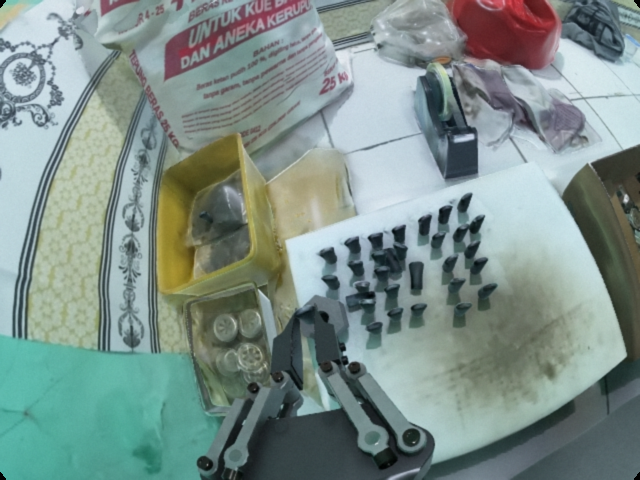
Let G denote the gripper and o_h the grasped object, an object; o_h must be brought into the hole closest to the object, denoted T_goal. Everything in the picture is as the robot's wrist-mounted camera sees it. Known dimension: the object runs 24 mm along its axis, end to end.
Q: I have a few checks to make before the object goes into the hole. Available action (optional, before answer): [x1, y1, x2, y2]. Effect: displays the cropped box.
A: [260, 280, 360, 380]
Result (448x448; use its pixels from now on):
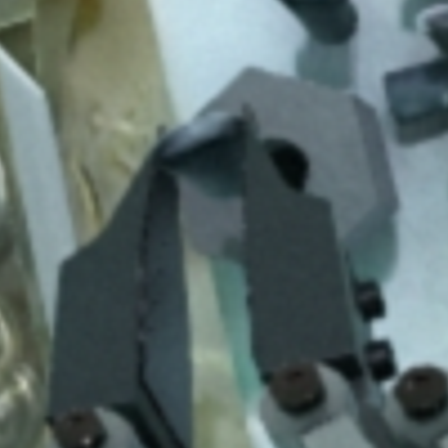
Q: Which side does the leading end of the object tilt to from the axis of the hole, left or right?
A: Left
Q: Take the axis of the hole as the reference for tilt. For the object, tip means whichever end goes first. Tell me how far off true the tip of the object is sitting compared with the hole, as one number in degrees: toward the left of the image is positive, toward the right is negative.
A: 5°
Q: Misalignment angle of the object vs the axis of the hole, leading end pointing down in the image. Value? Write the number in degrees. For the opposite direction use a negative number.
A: 6
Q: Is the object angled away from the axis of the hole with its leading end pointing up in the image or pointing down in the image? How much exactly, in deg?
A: Down, 6°
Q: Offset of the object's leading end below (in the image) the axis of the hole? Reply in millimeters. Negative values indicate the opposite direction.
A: 0.8
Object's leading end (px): [226, 167]
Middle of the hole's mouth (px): [271, 173]
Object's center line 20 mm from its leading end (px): [198, 143]
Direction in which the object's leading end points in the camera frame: [0.16, 0.44, 0.88]
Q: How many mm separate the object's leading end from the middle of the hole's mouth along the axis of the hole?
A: Unclear when looking along the axis: roughly 18 to 41 mm. A side view would settle it.
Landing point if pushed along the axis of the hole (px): [262, 177]
